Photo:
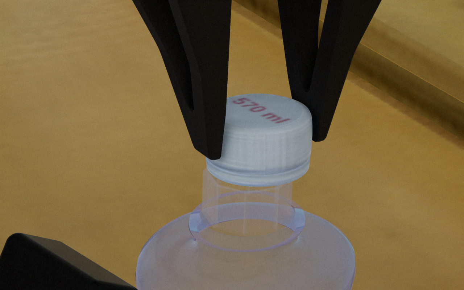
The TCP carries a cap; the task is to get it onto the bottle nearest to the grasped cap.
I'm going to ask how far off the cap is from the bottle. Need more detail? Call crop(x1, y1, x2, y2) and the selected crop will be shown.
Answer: crop(200, 70, 380, 250)
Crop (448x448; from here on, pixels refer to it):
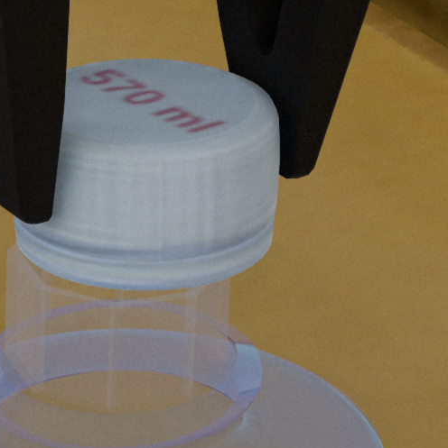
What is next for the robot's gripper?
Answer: Swing the cap's rear end 4 deg toward the viewer, pivoting on its lower end. Move the cap 3.0 mm to the left. Then guide it straight on.
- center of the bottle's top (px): (119, 254)
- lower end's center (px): (143, 239)
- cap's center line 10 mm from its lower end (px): (144, 165)
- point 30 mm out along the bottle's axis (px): (126, 35)
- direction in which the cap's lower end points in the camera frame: [0.00, 0.92, 0.39]
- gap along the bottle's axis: 1.9 mm
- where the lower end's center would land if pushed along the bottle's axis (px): (143, 253)
